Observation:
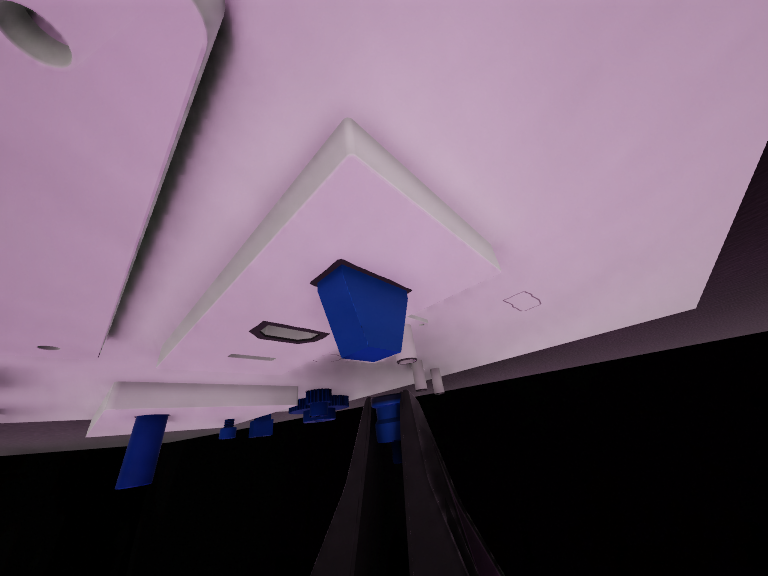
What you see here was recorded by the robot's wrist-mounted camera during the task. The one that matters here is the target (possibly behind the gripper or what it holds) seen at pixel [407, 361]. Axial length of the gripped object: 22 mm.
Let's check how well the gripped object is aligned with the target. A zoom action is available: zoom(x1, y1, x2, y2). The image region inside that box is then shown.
zoom(300, 330, 460, 490)
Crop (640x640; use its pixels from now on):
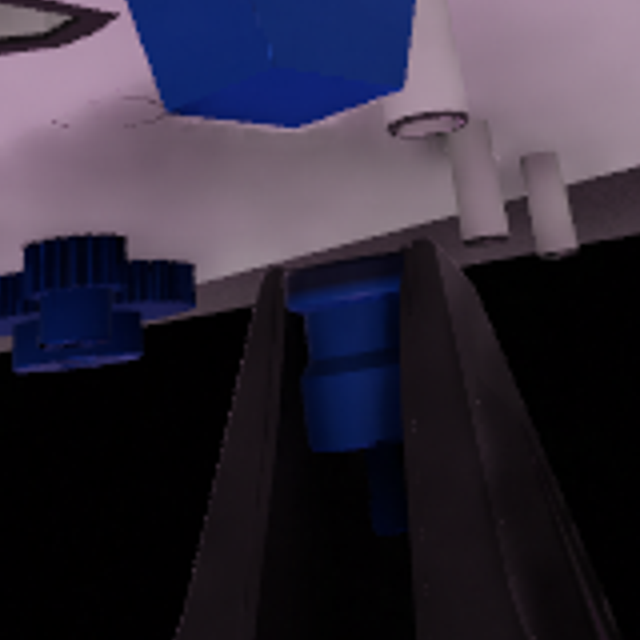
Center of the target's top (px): (428, 127)
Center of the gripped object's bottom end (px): (353, 261)
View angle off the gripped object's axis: 87 deg
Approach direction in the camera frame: [-0.12, -0.87, 0.48]
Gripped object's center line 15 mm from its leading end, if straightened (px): (375, 444)
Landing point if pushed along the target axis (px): (338, 138)
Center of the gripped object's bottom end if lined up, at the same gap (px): (448, 249)
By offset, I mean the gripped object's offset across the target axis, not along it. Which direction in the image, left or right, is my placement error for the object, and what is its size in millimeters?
Left, 9 mm
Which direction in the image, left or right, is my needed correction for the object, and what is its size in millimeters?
Right, 9 mm
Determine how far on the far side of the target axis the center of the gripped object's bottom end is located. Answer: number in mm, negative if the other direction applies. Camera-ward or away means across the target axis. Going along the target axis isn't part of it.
-1
